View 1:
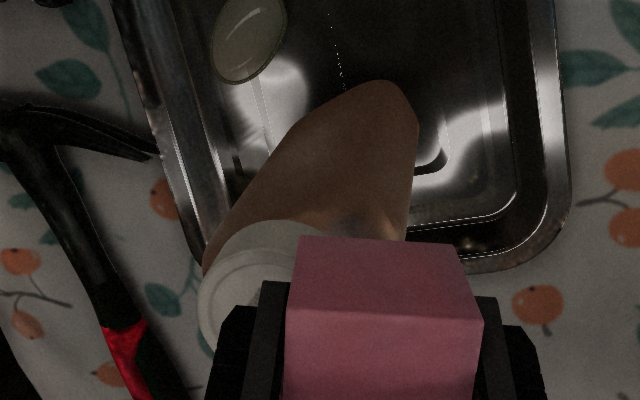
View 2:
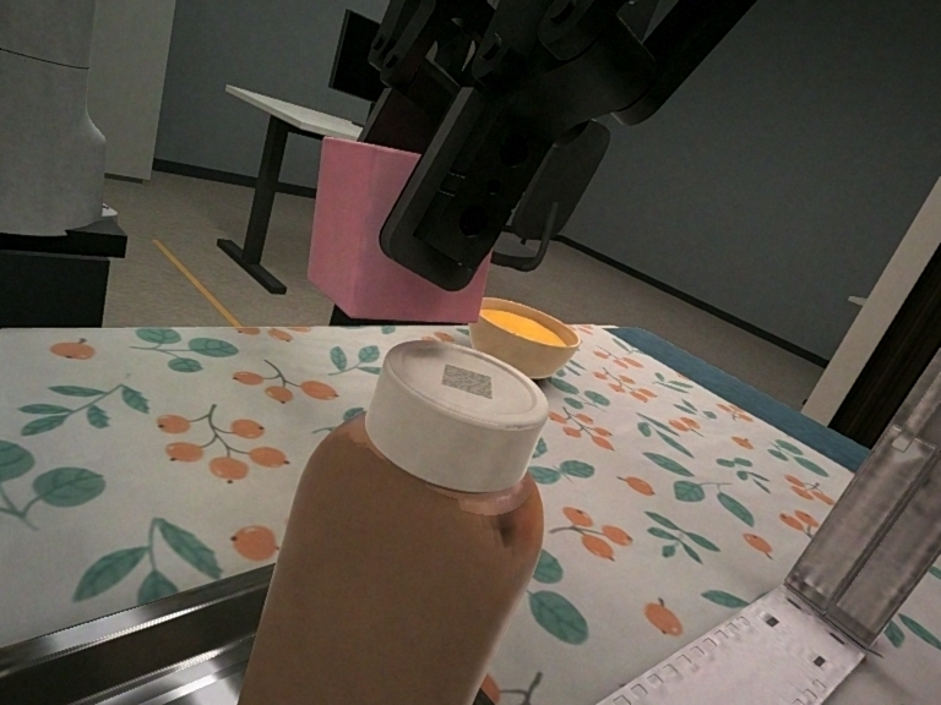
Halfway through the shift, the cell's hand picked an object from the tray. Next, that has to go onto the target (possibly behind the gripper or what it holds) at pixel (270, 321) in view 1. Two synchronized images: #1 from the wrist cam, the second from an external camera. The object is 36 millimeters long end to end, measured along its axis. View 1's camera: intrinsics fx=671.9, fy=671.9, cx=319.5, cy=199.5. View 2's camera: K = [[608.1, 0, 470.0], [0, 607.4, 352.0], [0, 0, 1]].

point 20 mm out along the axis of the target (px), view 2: (498, 299)
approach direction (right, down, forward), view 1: [0.17, -0.38, 0.91]
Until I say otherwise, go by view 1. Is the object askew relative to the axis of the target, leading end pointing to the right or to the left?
left
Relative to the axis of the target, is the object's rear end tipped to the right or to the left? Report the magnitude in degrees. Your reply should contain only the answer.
right, 6°
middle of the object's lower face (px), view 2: (389, 301)
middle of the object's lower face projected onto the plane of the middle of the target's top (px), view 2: (382, 324)
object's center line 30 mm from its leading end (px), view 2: (407, 180)
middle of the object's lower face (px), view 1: (371, 303)
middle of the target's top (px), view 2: (470, 376)
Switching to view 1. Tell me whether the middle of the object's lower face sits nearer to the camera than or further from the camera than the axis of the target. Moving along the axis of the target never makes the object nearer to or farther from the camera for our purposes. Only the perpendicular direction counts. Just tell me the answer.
nearer
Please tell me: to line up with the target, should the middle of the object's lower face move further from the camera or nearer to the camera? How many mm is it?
further, 18.4 mm
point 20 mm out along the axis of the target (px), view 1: (249, 368)
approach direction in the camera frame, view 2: [-0.32, 0.88, 0.34]
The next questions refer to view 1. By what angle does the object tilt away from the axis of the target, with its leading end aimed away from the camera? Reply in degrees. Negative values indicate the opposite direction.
6
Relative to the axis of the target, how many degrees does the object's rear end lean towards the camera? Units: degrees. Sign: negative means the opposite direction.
6
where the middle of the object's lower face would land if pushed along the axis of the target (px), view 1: (374, 289)
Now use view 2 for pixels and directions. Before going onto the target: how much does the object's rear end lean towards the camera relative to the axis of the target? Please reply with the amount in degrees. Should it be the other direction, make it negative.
-4
